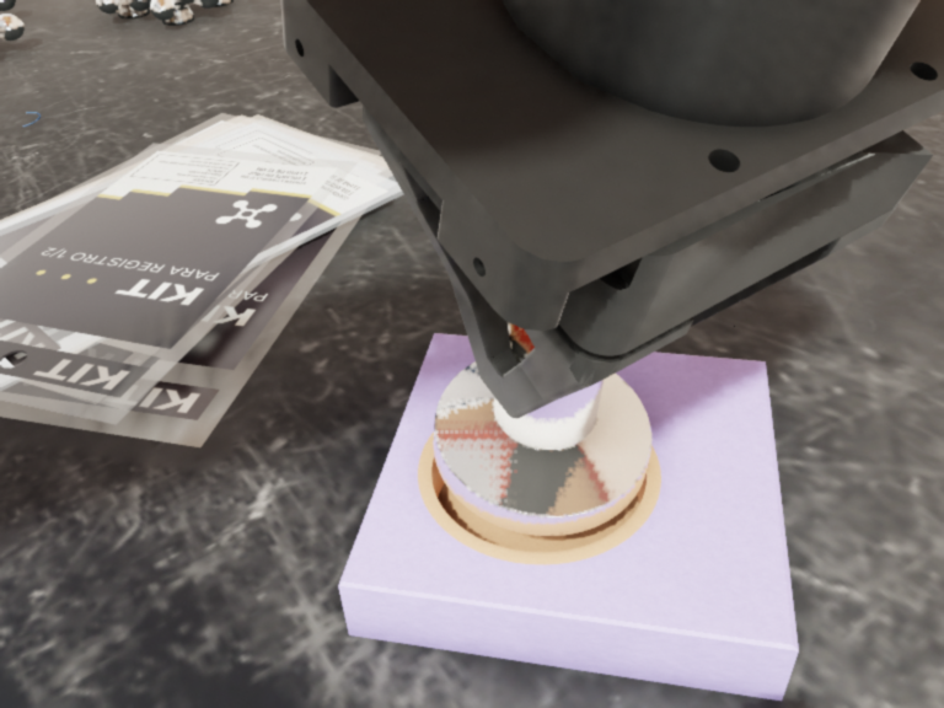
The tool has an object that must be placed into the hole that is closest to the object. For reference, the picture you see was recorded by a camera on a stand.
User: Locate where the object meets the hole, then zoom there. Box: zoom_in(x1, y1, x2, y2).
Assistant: zoom_in(280, 240, 680, 640)
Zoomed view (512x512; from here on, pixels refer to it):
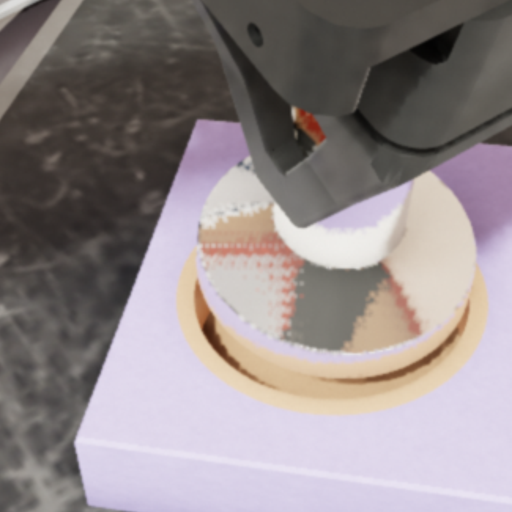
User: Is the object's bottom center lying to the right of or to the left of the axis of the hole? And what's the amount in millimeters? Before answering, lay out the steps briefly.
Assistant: Bottom at (333, 260), hole at (330, 290)
Gap along the axis ≈ 7.4 mm
Pushed straight in, it lands at (333, 285)
Its miss has a component of 2.3 px to the right
Scale that way ≈ 4.78 px/mm
Offset = 2.3 / 4.78 = 0.5 mm
So: right, 0.5 mm
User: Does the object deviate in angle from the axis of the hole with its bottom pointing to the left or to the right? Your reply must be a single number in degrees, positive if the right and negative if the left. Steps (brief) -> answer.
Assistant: Bottom at (333, 260)
10 mm back along its center line: (337, 229)
If it were straight, that would be at (333, 224)
The difference has a component of 3.8 px to the right
At about 5.01 px/mm, that's 3.8 / 5.01 = 0.8 mm
Its upper end leans asin(0.8 / 10) = 5° that way, so its bottom points to the left
So: -5
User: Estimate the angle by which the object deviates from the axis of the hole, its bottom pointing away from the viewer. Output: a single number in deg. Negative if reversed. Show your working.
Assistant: If it were straight, the object would be seen about 46° from end-on
It's seen about 38° from end-on
Its upper end leans 46 - 38 = 8° toward the viewer, so its bottom points away from the viewer
So: +8
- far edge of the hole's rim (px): (331, 200)
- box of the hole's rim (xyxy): [194, 201, 469, 399]
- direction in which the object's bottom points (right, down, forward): [-0.03, 0.69, 0.73]
